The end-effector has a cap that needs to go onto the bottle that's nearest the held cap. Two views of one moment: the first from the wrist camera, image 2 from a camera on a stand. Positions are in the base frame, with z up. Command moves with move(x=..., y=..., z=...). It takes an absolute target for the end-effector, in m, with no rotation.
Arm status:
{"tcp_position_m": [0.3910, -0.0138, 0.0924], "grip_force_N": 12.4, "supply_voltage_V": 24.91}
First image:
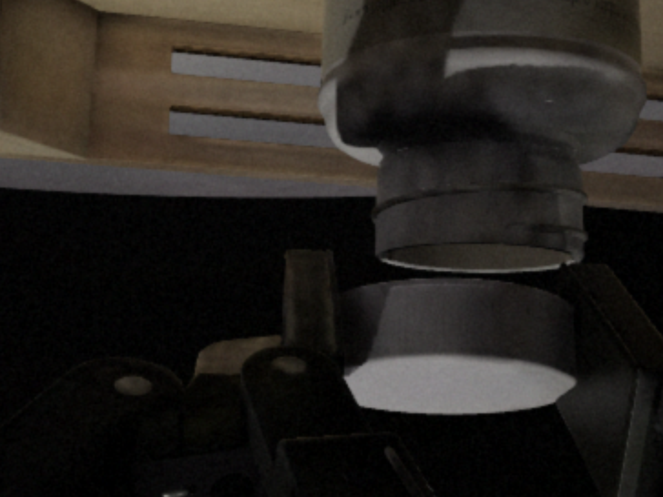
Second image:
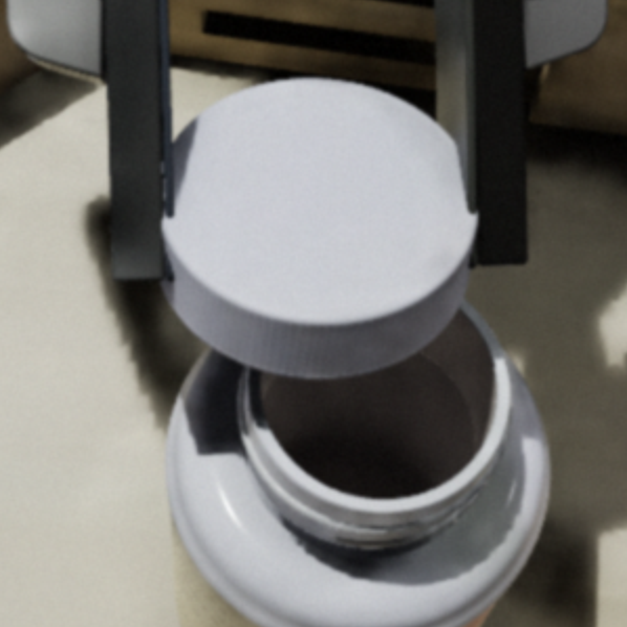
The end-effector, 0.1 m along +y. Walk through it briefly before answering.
Now at [0.3910, -0.0138, 0.0924]
Move by [0.0000, 0.1000, 0.0000]
x: 0.3910 + 0.0000 = 0.3910
y: -0.0138 + 0.1000 = 0.0862
z: 0.0924 + 0.0000 = 0.0924
Final answer: move(x=0.3910, y=0.0862, z=0.0924)

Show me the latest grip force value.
12.4 N
